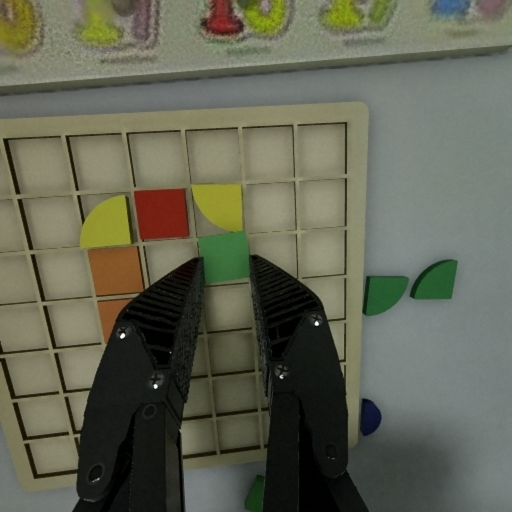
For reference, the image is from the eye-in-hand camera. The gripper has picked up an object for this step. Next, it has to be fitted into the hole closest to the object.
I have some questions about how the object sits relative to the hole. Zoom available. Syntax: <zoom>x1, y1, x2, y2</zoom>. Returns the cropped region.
<zoom>150, 180, 280, 310</zoom>
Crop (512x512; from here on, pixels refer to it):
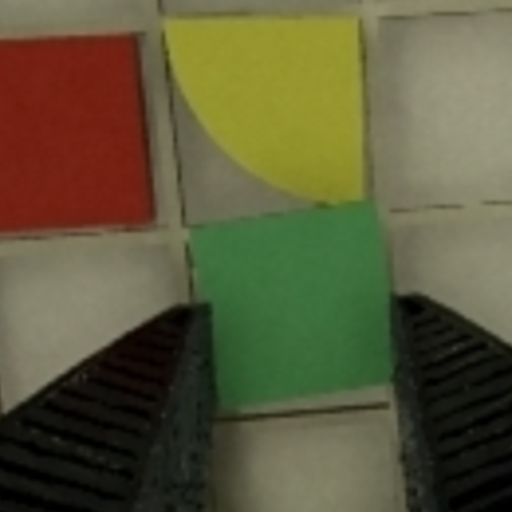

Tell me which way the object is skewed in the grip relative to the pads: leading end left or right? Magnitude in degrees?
Unclear from this view: somewhere between 18° left and 10° right. I'd look again from closer, or from another side.

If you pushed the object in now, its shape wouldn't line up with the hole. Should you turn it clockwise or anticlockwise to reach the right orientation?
Turn it clockwise.

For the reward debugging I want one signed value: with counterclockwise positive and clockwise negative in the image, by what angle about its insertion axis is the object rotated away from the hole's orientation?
5°

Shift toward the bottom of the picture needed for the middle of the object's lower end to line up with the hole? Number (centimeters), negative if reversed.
0.43

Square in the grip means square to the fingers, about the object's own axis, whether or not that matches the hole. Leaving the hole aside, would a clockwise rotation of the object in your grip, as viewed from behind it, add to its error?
No

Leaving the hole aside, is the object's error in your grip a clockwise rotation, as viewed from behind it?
No

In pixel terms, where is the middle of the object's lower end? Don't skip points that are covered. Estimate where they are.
[299, 300]

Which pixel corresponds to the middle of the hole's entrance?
[289, 327]

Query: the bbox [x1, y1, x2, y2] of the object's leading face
[193, 197, 402, 401]

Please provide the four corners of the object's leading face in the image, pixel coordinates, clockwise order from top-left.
[193, 225], [375, 197], [402, 373], [225, 401]

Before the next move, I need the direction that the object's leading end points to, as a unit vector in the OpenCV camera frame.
[-0.06, -0.16, 0.99]

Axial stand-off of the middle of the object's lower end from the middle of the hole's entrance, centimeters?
Unclear from nearly end-on: probably 0.00 to 1.50 cm. A side view would help.

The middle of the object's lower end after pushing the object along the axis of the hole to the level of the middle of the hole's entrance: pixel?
[300, 298]
